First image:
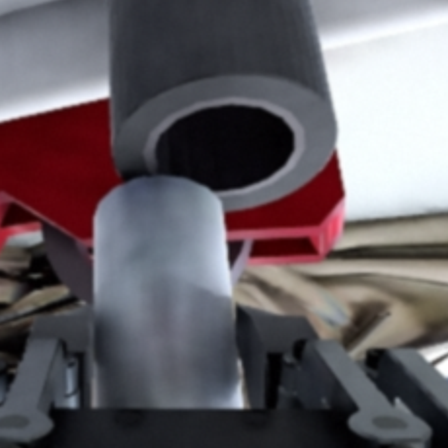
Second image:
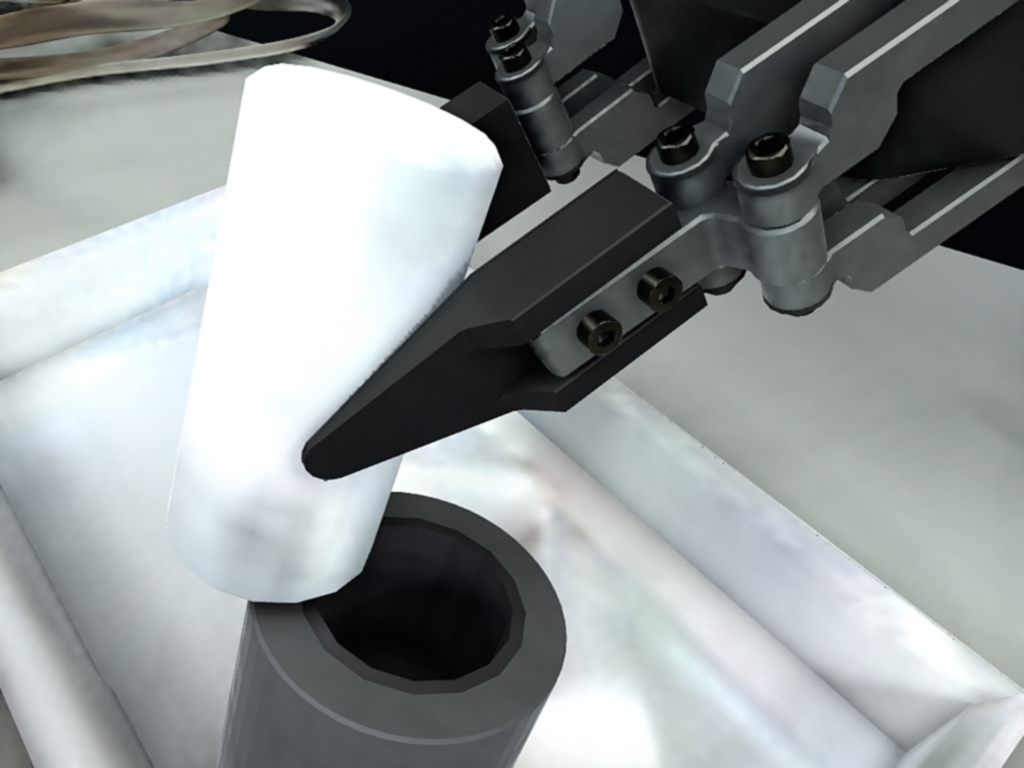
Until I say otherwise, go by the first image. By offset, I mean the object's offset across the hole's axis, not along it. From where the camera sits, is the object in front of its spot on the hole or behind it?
behind
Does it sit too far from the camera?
Yes.
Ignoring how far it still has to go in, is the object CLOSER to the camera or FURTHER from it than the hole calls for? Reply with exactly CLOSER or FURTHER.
FURTHER
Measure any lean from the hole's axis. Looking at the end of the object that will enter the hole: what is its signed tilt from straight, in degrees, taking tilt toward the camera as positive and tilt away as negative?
-3°
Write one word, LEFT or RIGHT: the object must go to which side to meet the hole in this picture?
RIGHT
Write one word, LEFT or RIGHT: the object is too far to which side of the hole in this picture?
LEFT
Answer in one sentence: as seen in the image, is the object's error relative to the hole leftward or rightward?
Its error is leftward.
